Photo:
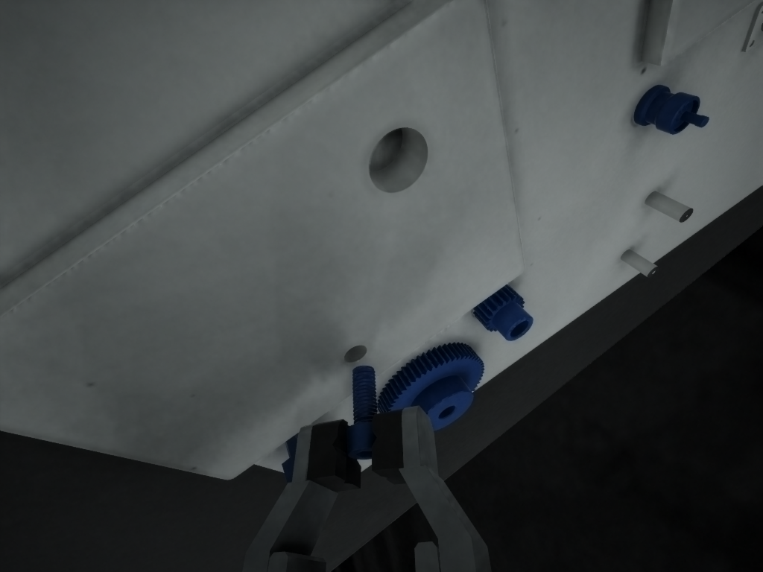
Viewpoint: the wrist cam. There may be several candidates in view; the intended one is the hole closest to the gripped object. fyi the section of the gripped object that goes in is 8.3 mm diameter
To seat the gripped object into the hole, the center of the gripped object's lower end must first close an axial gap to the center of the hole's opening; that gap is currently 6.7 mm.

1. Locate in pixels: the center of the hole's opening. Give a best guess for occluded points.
(355, 354)
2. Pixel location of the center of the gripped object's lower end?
(363, 370)
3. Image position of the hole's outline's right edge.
(366, 348)
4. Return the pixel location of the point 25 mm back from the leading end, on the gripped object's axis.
(367, 442)
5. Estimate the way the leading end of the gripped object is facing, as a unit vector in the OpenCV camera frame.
[-0.08, -0.78, 0.63]
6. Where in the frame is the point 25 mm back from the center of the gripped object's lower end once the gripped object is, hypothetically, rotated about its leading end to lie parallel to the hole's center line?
(396, 430)
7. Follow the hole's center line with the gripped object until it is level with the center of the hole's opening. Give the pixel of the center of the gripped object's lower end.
(356, 356)
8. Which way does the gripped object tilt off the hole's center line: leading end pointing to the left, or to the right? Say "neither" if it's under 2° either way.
Right
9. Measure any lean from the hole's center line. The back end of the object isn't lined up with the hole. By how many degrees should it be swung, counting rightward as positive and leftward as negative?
+23°
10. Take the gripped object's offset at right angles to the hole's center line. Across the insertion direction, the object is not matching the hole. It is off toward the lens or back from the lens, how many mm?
Back from the lens, 2 mm.
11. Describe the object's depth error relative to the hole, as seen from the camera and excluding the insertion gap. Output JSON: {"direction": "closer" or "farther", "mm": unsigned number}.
{"direction": "farther", "mm": 2}
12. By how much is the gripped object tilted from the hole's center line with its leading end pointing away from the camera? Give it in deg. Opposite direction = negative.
-3
